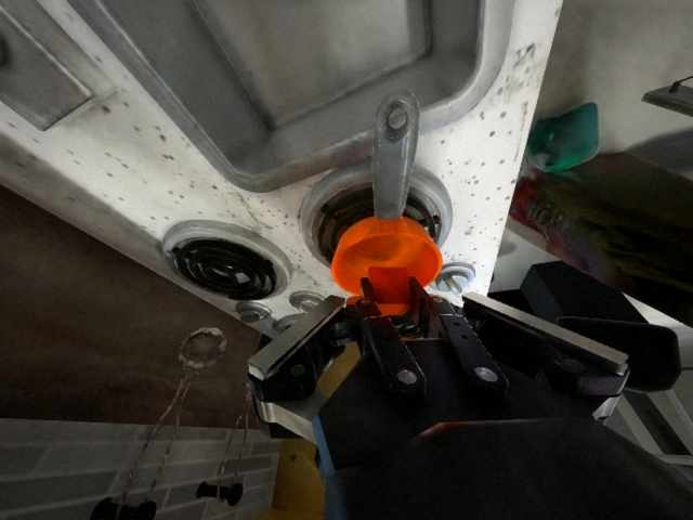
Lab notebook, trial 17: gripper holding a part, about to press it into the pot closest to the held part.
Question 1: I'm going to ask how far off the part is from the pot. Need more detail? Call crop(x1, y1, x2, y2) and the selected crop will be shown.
crop(270, 170, 490, 390)
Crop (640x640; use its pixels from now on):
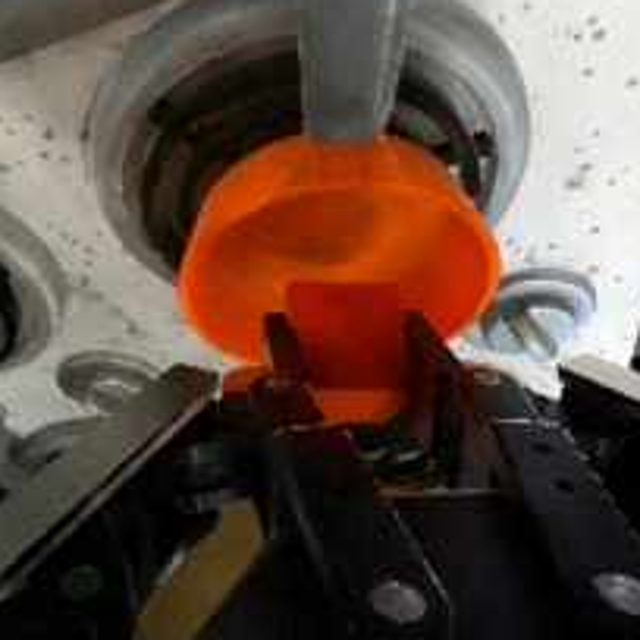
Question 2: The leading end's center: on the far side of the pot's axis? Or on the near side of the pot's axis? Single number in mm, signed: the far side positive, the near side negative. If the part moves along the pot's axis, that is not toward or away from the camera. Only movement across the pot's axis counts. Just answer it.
-0.2
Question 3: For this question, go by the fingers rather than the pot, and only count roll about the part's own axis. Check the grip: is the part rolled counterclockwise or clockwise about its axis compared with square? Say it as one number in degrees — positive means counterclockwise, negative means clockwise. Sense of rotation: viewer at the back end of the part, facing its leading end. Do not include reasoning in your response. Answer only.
-3
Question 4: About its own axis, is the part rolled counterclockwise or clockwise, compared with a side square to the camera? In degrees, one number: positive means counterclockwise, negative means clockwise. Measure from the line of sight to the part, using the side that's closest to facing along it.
-14
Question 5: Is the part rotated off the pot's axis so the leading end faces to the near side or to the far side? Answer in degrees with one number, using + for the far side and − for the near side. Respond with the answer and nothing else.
-10
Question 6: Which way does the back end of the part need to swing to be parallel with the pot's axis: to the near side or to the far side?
Near side
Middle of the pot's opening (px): (334, 297)
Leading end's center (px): (333, 305)
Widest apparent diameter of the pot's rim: 302 px
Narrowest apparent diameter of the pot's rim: 178 px
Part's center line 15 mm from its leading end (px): (339, 356)
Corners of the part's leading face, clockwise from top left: (287, 279), (401, 281), (372, 327), (274, 326)
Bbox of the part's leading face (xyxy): [274, 279, 401, 327]
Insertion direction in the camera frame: [0.02, -0.77, 0.64]
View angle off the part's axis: 65°
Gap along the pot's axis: 2.9 mm
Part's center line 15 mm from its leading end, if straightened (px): (338, 352)
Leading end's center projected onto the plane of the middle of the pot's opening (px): (332, 297)
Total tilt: 10°
